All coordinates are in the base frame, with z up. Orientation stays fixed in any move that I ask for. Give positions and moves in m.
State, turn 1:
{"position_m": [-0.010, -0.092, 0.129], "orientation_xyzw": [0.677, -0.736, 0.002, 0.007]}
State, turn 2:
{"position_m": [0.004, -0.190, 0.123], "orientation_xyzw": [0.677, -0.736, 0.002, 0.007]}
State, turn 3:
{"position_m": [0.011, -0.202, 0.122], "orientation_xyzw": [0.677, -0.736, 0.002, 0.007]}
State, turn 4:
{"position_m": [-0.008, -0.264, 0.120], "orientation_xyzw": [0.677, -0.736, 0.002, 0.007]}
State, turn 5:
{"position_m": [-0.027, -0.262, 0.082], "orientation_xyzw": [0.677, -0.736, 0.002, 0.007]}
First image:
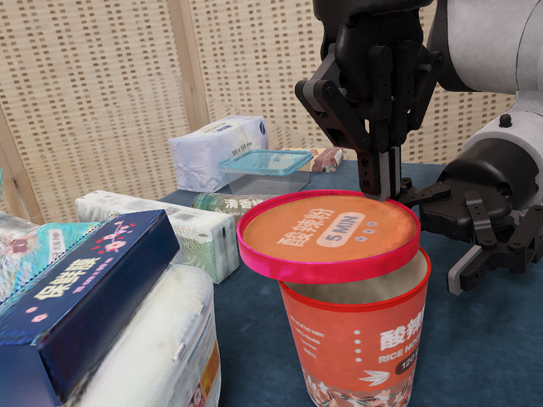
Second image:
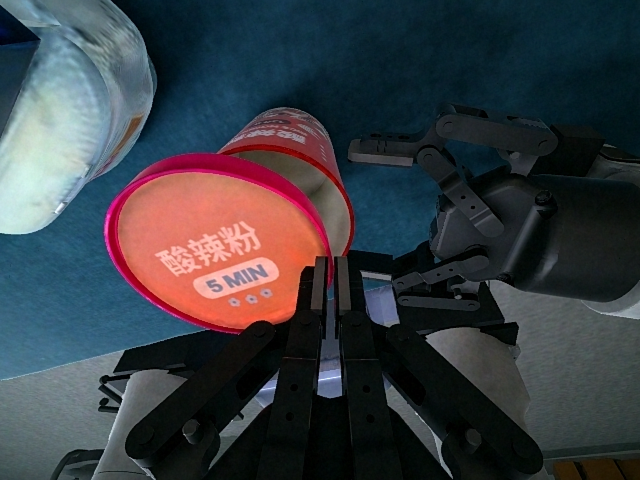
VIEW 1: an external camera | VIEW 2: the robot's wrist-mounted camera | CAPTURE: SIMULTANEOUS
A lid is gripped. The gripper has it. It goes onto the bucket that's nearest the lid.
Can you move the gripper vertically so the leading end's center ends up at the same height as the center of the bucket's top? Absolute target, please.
[-0.027, -0.262, 0.058]

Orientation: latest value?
[0.677, -0.736, 0.002, 0.007]

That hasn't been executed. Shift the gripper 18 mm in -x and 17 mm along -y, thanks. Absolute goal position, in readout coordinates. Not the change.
[-0.045, -0.279, 0.082]
